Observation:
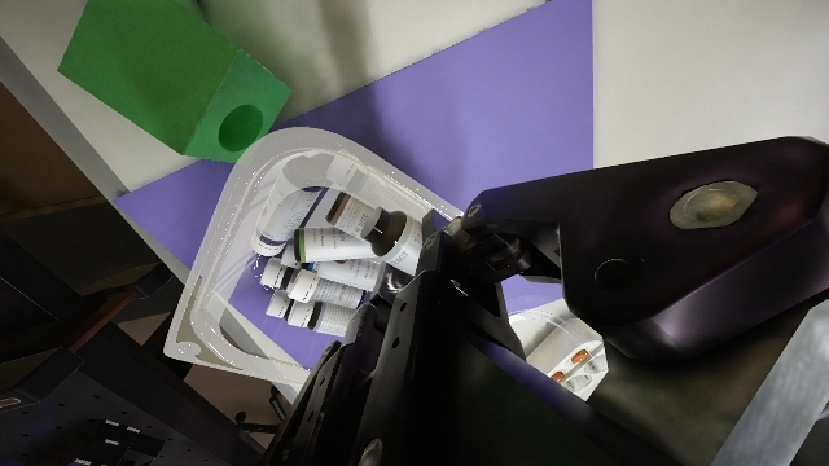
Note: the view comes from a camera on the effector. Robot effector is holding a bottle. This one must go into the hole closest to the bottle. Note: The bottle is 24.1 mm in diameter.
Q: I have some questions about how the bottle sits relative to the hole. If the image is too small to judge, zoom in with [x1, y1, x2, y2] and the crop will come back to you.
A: [20, 0, 450, 430]
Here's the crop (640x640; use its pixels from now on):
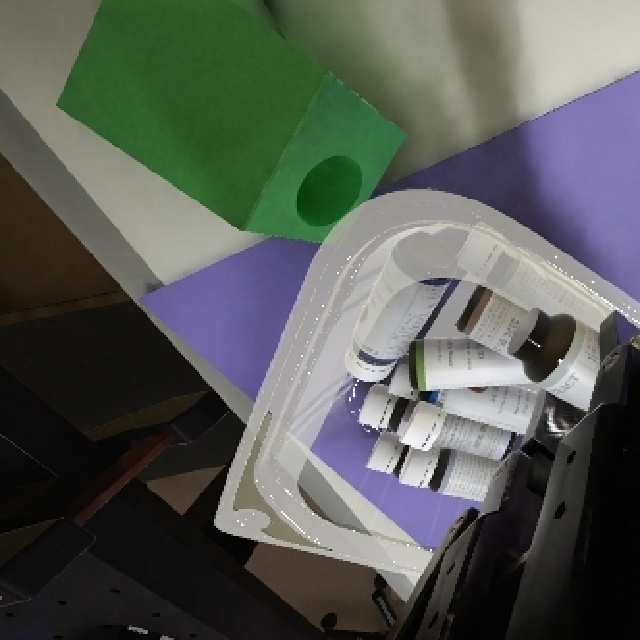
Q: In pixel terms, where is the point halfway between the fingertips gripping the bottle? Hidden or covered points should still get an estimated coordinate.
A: [599, 365]
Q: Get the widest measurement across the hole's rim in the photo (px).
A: 80 px
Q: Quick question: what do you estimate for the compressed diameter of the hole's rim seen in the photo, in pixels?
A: 55 px
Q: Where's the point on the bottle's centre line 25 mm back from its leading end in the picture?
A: [587, 370]
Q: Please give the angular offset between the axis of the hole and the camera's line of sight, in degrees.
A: 57.2°
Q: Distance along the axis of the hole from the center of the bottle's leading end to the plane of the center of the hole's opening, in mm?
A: 73.8 mm
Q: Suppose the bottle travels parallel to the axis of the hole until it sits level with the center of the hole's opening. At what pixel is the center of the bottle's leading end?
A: [302, 175]
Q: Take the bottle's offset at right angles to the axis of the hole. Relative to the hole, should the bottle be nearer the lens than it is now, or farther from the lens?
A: Farther
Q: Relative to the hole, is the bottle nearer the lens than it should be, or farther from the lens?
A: Nearer
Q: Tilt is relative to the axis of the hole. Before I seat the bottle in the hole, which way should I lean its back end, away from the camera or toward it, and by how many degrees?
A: Toward the camera, by 19.9 degrees.
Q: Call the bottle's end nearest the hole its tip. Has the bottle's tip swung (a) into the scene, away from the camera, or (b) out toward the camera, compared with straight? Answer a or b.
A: b
